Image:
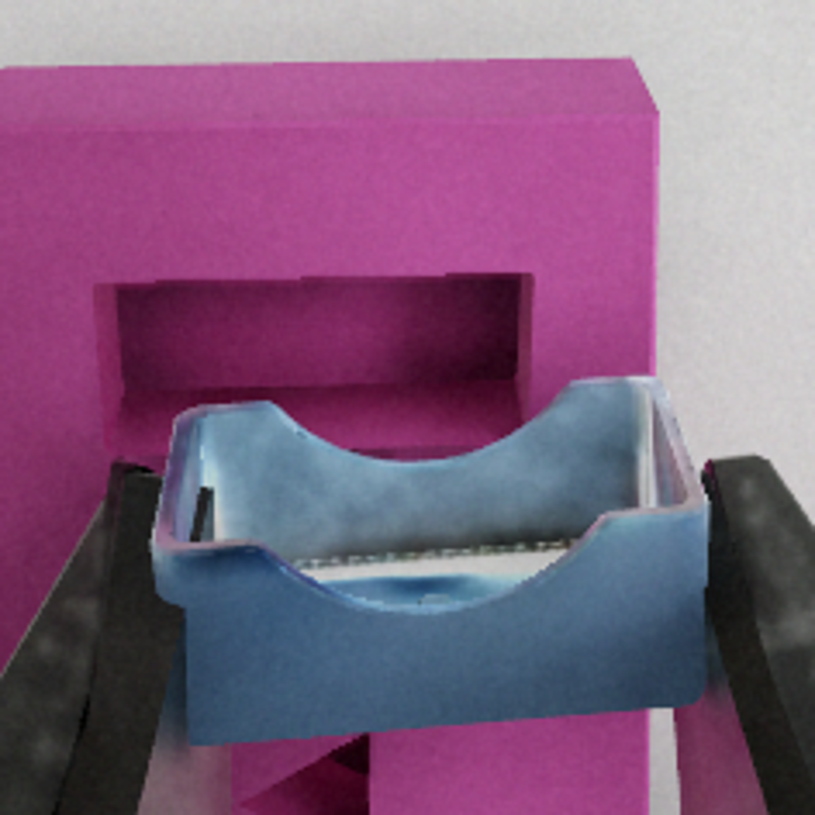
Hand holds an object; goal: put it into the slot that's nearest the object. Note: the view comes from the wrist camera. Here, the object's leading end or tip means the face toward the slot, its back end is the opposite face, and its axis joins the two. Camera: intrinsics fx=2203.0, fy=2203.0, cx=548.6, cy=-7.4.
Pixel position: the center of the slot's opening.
(316,364)
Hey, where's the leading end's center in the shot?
(426,477)
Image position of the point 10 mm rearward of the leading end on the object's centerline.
(433,572)
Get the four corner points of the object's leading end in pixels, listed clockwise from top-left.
(177,406), (661,372), (667,547), (191,583)
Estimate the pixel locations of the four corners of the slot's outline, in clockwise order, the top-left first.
(92,282), (534,272), (533,443), (99,456)
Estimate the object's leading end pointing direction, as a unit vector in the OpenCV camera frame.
[-0.09, -0.21, 0.97]
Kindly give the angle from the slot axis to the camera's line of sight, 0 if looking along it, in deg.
22
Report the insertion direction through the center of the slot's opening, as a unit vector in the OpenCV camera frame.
[-0.08, -0.21, 0.97]
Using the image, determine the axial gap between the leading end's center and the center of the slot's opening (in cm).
1.69
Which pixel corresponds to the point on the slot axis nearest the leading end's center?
(309,496)
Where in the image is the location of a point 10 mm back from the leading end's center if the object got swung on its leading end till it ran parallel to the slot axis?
(432,574)
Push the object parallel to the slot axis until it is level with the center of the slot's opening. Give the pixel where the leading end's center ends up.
(418,349)
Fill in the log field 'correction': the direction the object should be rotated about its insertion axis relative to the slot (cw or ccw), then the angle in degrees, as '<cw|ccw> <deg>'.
cw 2
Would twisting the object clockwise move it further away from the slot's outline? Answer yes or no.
No
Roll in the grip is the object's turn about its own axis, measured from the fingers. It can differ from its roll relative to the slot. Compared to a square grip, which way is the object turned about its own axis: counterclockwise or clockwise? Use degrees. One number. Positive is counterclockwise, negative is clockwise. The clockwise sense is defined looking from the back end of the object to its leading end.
1
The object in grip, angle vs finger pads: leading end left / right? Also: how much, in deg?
1 degree left
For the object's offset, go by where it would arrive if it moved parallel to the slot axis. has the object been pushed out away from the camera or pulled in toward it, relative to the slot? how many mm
pulled in toward the camera, 0.8 mm
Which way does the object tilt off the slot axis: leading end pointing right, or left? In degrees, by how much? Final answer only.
0 degrees
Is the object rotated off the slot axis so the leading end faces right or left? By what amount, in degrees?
0 degrees
